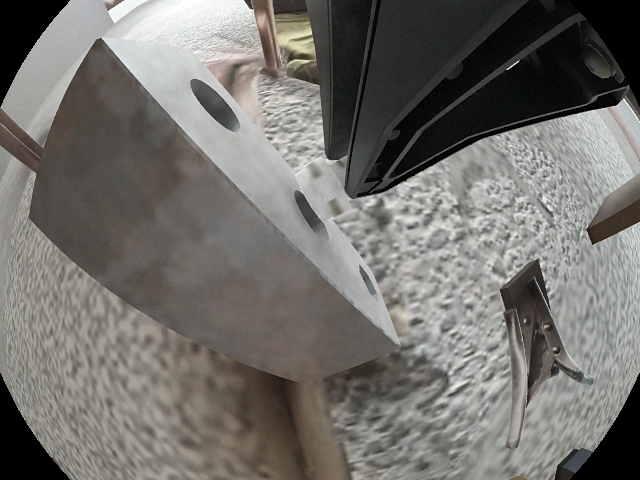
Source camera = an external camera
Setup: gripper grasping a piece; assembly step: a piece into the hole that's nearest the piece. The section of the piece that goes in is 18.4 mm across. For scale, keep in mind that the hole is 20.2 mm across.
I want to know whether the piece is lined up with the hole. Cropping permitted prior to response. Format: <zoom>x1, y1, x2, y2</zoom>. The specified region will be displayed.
<zoom>200, 120, 360, 280</zoom>
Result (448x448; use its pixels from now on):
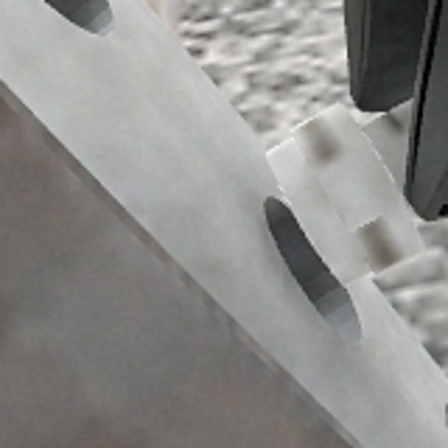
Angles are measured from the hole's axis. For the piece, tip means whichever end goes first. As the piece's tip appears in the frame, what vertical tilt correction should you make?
Tip tilted down
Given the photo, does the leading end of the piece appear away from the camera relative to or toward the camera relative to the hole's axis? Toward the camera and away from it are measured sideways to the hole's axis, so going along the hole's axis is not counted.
toward
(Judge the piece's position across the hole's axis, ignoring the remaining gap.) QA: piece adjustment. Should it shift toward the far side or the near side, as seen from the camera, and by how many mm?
Far side, 5 mm
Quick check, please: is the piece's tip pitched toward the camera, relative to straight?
Yes
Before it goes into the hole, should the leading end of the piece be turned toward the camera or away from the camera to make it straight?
away
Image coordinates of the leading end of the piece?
(302, 222)
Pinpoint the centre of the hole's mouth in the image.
(315, 268)
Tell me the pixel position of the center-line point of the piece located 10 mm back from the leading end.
(382, 176)
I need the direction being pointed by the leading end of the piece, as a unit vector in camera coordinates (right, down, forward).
[-0.86, 0.49, 0.11]
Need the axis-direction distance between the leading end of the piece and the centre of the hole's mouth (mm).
3 mm
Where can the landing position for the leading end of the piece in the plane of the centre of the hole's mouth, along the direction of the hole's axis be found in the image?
(281, 235)
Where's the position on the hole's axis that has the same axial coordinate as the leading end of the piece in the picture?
(335, 256)
